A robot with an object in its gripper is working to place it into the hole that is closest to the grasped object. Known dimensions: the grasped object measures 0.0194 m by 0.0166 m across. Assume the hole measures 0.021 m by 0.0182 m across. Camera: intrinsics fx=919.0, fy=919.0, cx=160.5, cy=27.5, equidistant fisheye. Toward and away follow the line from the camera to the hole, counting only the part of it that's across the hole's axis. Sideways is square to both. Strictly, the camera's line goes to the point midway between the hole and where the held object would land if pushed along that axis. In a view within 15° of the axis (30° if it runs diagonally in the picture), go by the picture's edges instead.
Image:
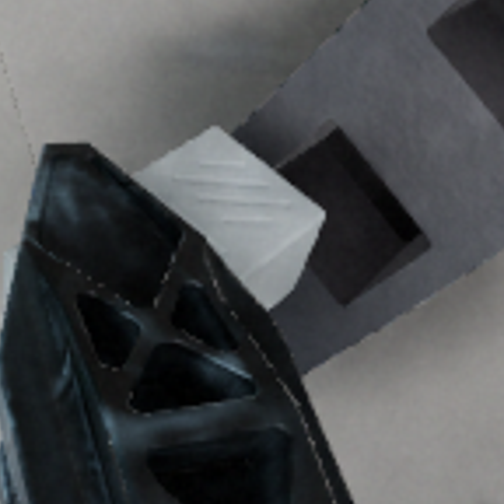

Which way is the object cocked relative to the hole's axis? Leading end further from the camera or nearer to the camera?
Nearer

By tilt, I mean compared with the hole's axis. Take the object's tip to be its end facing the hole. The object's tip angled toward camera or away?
toward

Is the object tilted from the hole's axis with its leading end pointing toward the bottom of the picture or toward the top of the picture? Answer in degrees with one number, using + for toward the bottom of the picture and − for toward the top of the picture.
0

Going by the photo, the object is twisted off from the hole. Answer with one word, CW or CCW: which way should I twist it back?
CW

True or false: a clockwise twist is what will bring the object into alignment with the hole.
True

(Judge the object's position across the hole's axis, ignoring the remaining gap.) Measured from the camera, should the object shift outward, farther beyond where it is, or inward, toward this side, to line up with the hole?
Inward

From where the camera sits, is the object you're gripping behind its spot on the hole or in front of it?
Behind

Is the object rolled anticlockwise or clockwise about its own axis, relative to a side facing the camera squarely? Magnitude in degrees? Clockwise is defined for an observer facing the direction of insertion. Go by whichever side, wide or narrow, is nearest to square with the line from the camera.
23 degrees anticlockwise

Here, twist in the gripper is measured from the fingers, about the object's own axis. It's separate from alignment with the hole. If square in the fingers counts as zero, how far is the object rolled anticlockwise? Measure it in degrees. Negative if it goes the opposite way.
6
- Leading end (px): (256,208)
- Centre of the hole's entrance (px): (337,216)
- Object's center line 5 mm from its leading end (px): (231,226)
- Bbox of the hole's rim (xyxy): [248, 116, 434, 308]
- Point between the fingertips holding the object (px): (74,200)
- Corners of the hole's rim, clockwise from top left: (248,189), (331,116), (434,245), (342,308)
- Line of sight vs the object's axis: 52 degrees
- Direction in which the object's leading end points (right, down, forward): [0.70, -0.34, 0.62]
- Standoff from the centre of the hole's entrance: 4.0 mm
